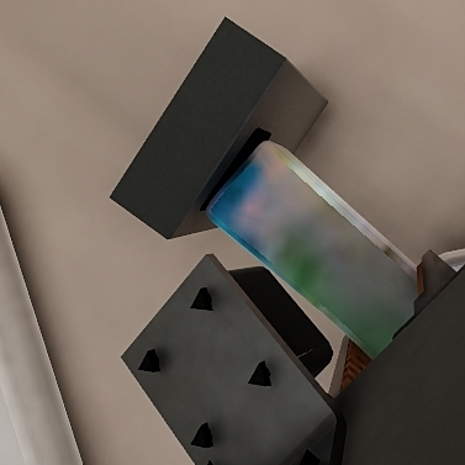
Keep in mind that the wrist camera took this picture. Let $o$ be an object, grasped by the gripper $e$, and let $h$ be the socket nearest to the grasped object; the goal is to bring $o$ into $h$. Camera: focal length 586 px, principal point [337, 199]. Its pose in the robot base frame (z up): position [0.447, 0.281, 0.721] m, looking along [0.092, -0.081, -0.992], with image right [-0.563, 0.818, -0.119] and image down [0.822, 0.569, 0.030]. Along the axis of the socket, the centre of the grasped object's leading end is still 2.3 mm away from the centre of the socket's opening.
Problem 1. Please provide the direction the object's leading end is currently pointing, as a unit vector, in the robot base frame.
[-0.10, -0.99, -0.01]

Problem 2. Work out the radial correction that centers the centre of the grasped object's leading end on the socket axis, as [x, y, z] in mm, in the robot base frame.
[-0.1, 0.0, -2.0]

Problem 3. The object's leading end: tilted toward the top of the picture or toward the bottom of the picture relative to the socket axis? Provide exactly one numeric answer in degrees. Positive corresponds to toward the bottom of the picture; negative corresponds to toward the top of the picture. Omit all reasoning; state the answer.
-6

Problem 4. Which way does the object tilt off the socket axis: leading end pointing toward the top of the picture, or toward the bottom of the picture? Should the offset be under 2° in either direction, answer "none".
Up
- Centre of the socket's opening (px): [237, 169]
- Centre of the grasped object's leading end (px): [241, 173]
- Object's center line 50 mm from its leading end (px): [359, 276]
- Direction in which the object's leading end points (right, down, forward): [-0.76, -0.65, 0.08]
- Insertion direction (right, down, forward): [-0.82, -0.57, 0.08]
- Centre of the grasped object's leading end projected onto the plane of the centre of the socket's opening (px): [235, 169]
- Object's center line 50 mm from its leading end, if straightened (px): [369, 264]
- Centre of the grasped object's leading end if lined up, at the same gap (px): [243, 173]
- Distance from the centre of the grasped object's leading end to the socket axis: 2.0 mm
